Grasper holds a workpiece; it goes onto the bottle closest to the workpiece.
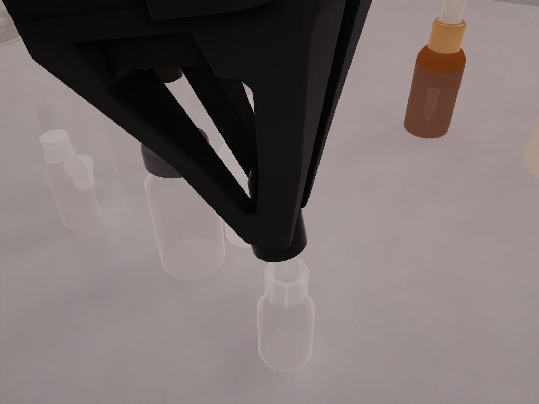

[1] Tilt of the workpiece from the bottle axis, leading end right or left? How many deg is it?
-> 11° right
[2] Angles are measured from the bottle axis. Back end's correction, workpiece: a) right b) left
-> a
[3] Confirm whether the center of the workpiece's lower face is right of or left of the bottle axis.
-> left
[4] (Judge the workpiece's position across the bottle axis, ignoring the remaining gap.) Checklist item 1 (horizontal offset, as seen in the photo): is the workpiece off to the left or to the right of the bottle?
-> Left
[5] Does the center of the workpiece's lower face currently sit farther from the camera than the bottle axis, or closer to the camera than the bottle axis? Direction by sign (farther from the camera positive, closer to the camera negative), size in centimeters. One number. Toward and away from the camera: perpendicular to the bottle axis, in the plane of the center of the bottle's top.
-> 0.82
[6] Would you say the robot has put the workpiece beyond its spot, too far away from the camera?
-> Yes
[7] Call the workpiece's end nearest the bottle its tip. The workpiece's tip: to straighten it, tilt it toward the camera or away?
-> Away, by 3°.
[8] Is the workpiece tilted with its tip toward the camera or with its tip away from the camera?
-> It's tilted 3° with its tip toward the camera.
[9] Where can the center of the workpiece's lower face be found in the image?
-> [279, 242]
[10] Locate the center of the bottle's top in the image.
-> [286, 269]
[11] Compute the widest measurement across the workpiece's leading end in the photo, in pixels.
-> 56
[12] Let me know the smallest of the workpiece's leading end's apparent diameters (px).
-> 36
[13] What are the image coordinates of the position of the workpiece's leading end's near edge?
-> [278, 262]
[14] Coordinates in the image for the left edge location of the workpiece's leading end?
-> [252, 246]
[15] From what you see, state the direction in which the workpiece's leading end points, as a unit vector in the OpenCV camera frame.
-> [0.20, 0.80, 0.56]
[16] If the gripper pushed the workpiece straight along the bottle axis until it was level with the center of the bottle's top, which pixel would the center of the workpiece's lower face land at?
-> [279, 250]
